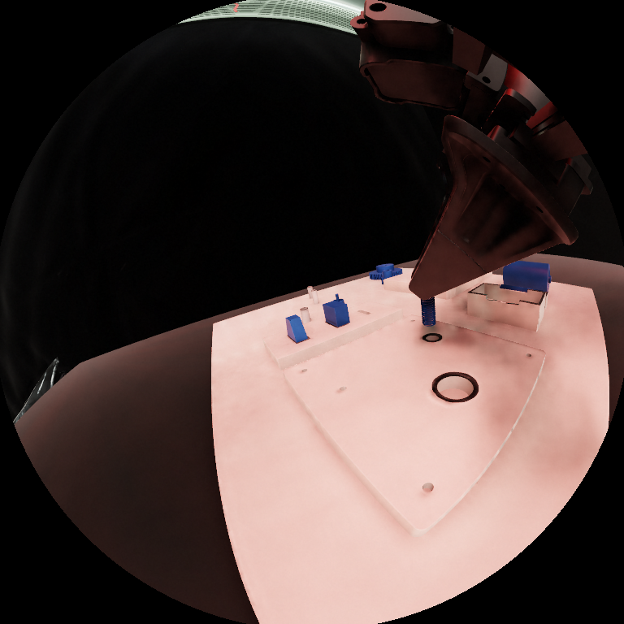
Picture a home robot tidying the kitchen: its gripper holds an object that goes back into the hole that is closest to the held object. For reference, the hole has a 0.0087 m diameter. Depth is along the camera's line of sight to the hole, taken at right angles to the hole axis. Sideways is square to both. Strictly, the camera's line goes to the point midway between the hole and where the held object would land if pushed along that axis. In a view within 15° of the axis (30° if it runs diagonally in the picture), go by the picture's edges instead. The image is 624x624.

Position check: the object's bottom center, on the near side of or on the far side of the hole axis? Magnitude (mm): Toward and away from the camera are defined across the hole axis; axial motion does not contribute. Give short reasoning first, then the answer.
Bottom at (428, 323), hole at (432, 337)
Gap along the axis ≈ 14.0 mm
Pushed straight in, it lands at (429, 345)
Its miss has a component of 7.5 px to the near side
Scale that way ≈ 0.76 px/mm
Offset = 7.5 / 0.76 = 9.9 mm
Answer: 9.9 mm to the near side
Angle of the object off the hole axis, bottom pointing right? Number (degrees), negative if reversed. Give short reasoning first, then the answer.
Bottom at (428, 323)
10 mm back along its center line: (428, 306)
If it were straight, that would be at (428, 306)
The difference has a component of 0.3 px left
At about 1.75 px/mm, that's 0.3 / 1.75 = 0.2 mm
Its rear end leans asin(0.2 / 10) = 1° that way, so its bottom points right
Answer: 1
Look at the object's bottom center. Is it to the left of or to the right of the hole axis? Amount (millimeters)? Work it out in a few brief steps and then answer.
Bottom at (428, 323), hole at (432, 337)
Gap along the axis ≈ 14.0 mm
Pushed straight in, it lands at (429, 345)
Its miss has a component of 3.3 px left
Scale that way ≈ 1.58 px/mm
Offset = 3.3 / 1.58 = 2.1 mm
Answer: 2.1 mm left
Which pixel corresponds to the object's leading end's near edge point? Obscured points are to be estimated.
(429, 326)
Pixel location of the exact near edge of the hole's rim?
(432, 340)
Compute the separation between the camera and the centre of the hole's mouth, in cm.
14.4 cm
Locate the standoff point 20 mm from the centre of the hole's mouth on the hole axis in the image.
(431, 307)
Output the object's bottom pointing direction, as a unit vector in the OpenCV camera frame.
[0.27, 0.90, 0.35]
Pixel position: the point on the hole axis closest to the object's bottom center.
(432, 316)
